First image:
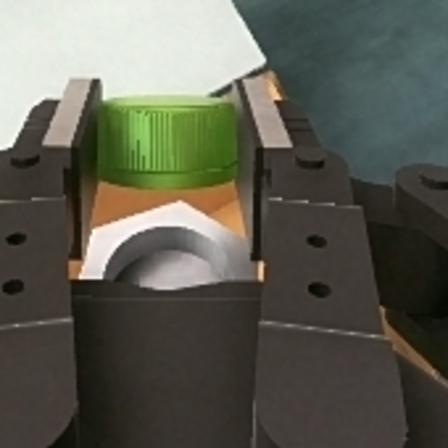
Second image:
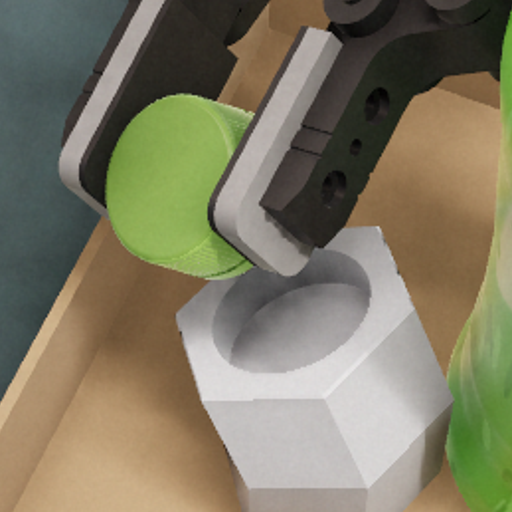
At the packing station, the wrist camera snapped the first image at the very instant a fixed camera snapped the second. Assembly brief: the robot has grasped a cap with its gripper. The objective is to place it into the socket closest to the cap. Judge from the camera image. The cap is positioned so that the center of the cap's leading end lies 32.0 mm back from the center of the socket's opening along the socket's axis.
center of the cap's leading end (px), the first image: [166, 174]
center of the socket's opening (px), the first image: [168, 279]
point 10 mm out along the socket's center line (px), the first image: [167, 250]
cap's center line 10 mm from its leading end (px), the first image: [166, 127]
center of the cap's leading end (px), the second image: [225, 194]
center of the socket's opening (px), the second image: [291, 309]
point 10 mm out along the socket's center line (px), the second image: [273, 272]
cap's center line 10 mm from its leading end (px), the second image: [188, 184]
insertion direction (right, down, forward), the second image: [0.32, 0.68, 0.66]
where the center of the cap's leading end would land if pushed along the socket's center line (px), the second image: [284, 317]
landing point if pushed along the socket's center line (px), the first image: [169, 272]

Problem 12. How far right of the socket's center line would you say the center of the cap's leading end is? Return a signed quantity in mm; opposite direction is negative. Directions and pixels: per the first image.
0

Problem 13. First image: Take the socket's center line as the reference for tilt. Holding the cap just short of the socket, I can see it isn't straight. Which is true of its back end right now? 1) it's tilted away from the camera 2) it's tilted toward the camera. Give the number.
1

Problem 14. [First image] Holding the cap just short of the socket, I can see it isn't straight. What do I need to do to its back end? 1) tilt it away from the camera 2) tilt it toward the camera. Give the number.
2

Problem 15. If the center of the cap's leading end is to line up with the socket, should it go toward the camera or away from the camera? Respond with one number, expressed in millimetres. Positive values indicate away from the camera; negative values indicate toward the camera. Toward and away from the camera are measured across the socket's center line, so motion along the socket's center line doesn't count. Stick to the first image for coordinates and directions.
-2

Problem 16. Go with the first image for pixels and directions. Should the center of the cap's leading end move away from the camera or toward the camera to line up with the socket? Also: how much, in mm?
2 mm toward
